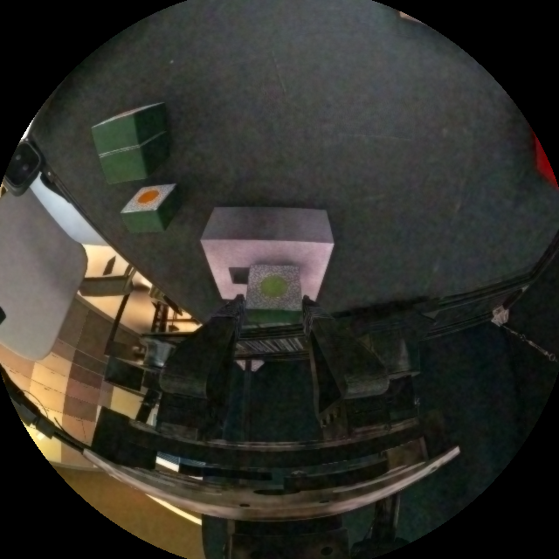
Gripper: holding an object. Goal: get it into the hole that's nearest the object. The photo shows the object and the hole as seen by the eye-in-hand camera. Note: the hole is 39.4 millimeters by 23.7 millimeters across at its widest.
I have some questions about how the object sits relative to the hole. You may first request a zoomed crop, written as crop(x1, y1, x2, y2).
crop(170, 200, 350, 380)
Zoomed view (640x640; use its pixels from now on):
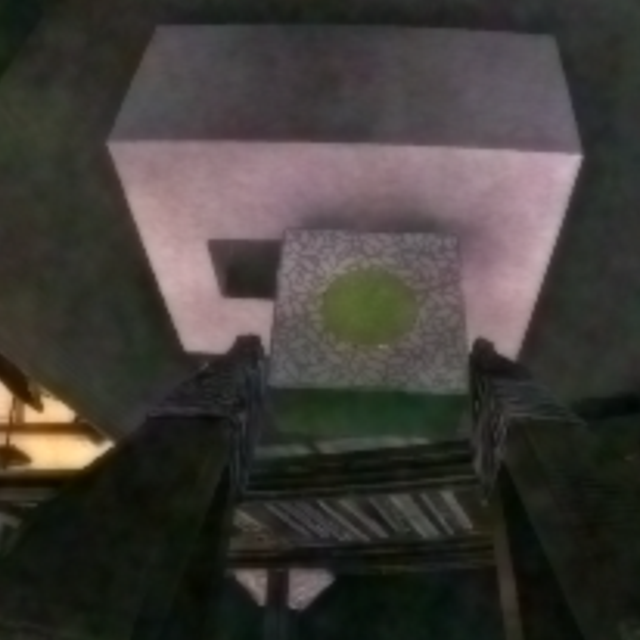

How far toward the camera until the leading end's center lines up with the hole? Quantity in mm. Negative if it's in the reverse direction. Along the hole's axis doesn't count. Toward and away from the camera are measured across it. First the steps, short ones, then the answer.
Leading end at x=369, y=259, hole at x=295, y=272
Gap along the axis ≈ 2.7 mm
Pushed straight in, it lands at x=370, y=249
Its miss has a component of 29.5 px toward the camera
Scale that way ≈ 2.66 px/mm
Offset = 29.5 / 2.66 = 11.1 mm
So: -11.1

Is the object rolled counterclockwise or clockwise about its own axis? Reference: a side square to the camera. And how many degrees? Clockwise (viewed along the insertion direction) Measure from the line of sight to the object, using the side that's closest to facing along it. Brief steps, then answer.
Across its leading end, its midline runs from x=285, y=256 to x=453, y=262
Square to the camera, that would run from x=285, y=257 to x=453, y=261
So it's rolled about 1° clockwise
So: clockwise, 1 degree
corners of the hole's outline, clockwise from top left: x=205, y=238, x=380, y=243, x=378, y=304, x=221, y=298
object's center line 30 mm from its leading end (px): x=366, y=380
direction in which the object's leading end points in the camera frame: [0.01, -0.81, 0.58]
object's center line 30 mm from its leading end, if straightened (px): x=363, y=379
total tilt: 1 degree
